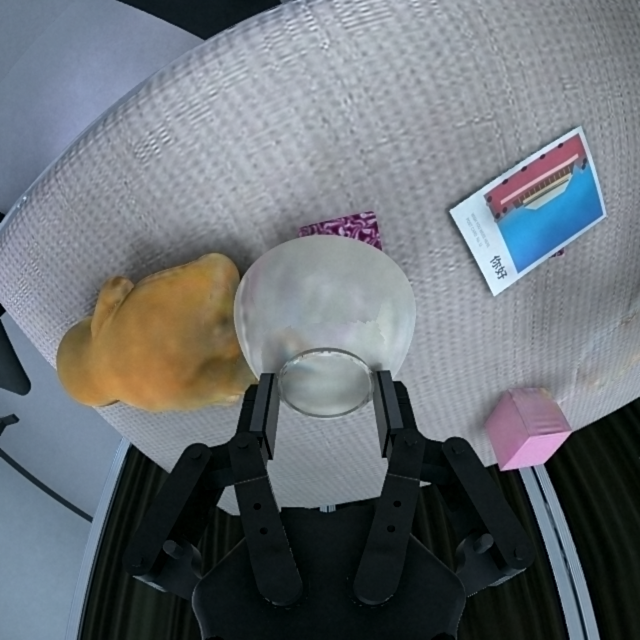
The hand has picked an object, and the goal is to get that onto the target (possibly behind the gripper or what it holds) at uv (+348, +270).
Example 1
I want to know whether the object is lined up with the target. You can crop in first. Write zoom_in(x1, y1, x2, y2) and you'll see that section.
zoom_in(180, 140, 480, 440)
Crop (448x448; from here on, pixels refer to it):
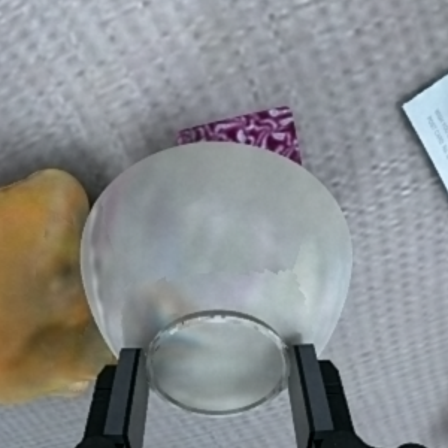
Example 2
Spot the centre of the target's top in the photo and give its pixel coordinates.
(251, 194)
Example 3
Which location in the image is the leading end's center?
(216, 269)
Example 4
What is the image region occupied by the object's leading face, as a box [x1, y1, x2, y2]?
[80, 141, 351, 365]
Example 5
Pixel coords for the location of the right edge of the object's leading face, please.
(351, 259)
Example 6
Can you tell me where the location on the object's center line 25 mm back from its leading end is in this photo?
(216, 306)
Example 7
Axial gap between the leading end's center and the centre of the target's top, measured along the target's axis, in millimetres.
62.6 mm
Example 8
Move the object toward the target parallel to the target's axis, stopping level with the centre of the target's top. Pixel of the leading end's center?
(215, 201)
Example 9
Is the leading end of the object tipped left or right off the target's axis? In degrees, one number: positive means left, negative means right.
0
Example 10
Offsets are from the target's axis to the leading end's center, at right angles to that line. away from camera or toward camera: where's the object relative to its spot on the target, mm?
away from camera, 2.3 mm
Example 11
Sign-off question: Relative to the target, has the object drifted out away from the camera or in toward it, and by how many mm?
Out away from the camera, 2.3 mm
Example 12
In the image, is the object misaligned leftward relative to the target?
Yes
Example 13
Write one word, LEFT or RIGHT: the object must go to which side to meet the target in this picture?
RIGHT
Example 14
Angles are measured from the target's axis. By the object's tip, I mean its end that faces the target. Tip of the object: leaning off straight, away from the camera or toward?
Away
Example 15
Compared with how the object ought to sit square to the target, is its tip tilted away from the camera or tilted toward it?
Away from the camera
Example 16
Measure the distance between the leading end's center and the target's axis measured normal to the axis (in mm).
19.3
